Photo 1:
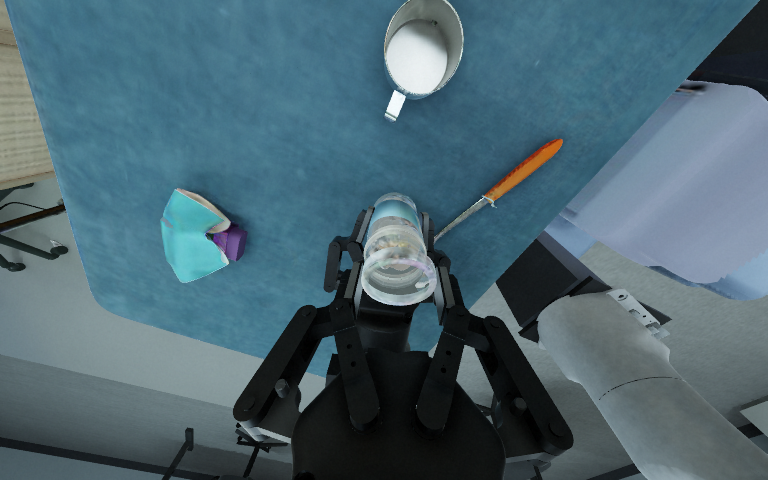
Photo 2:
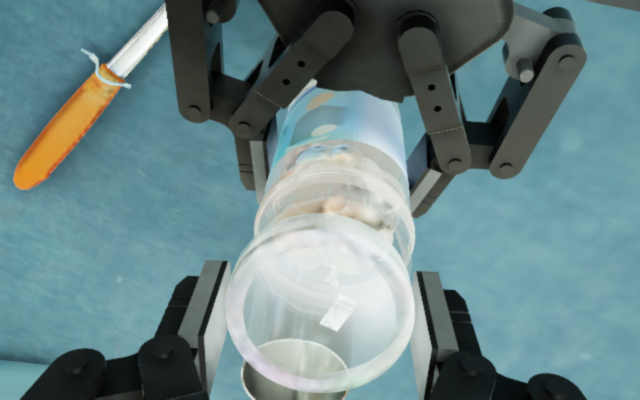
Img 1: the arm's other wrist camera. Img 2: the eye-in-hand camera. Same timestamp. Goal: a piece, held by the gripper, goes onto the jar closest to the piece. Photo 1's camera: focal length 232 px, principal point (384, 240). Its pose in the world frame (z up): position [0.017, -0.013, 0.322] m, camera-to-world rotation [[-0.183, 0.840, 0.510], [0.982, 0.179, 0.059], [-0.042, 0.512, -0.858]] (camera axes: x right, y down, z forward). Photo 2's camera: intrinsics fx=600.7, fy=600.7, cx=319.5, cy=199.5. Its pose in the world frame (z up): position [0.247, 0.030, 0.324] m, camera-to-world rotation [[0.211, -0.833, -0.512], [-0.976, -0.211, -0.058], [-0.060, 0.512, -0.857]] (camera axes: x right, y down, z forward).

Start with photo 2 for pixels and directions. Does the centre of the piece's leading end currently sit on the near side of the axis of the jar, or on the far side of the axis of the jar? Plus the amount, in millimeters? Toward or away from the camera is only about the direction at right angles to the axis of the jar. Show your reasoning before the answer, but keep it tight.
Photo 2: leading end at (320, 296), jar at (329, 261)
Photo 1: leading end at (398, 273), jar at (396, 264)
Let g be the gap along the axis, d the offset away from photo 2's camera, and s the offset to the right in photo 2
s ≈ -2.0 mm
In photo 2 it looks 10.9 mm out along the axis: 0.6 g + 0.8 d + 0.01 s = 10.9
In photo 1 it looks 6.4 mm out along the axis: 0.6 g - 0.8 d - 0.05 s = 6.4
Solving: g = 14.4 mm, d = 2.9 mm
Final answer: 2.9 mm to the far side
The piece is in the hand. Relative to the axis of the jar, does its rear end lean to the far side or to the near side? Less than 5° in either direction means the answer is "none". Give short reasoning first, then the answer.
Leading end at (320, 296)
10 mm back along its center line: (319, 314)
If it were straight, that would be at (318, 319)
The difference has a component of 4.5 px to the near side
At about 2.59 px/mm, that's 4.5 / 2.59 = 1.7 mm
Its rear end leans asin(1.7 / 10) = 10° that way, so its leading end points to the far side
Final answer: Near side
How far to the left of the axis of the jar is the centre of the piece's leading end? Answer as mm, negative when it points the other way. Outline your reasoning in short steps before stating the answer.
Leading end at (320, 296), jar at (329, 261)
Gap along the axis ≈ 14.3 mm
Pushed straight on, it lands at (323, 268)
Its miss has a component of 6.0 px left
Scale that way ≈ 3.07 px/mm
Offset = 6.0 / 3.07 = 2.0 mm
Final answer: 2.0
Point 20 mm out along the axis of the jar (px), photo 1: (396, 280)
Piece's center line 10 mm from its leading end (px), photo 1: (398, 283)
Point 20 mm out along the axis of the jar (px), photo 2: (326, 302)
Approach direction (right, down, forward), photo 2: [0.06, -0.51, 0.86]
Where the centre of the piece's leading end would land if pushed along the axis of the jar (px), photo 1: (398, 262)
